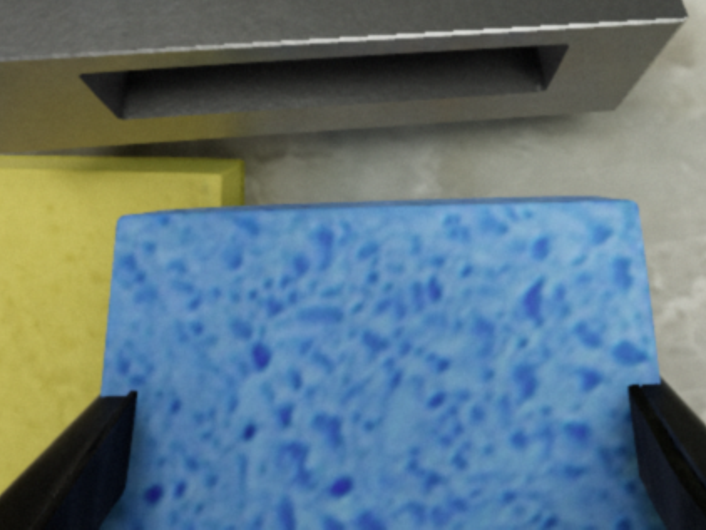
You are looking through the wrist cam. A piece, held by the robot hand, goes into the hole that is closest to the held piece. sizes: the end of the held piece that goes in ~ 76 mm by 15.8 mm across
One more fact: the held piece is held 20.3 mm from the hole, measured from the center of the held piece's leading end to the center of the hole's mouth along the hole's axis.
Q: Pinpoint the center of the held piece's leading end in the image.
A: (381, 200)

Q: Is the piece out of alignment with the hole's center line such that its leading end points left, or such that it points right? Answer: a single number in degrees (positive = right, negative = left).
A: +2

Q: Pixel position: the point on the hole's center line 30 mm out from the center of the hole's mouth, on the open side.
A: (340, 265)

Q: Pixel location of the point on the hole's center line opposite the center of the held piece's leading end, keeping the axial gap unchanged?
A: (338, 200)

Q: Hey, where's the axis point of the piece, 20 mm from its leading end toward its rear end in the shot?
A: (384, 338)

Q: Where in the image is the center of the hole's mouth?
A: (334, 83)

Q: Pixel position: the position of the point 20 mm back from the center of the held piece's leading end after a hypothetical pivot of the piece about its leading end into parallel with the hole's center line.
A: (391, 340)

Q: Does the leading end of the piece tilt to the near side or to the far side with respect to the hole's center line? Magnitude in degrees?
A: near side, 16°

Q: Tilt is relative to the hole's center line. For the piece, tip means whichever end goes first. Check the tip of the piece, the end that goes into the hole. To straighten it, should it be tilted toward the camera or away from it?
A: Away from it

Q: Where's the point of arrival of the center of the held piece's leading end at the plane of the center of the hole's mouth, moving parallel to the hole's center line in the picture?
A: (373, 85)

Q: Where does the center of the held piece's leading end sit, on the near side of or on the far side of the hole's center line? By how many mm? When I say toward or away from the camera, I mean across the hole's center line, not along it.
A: far side, 1.5 mm

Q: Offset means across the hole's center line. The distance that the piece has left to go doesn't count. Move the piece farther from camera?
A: No

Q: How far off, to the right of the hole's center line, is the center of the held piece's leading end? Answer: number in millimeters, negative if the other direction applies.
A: +6.7

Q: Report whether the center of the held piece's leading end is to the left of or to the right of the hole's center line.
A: right
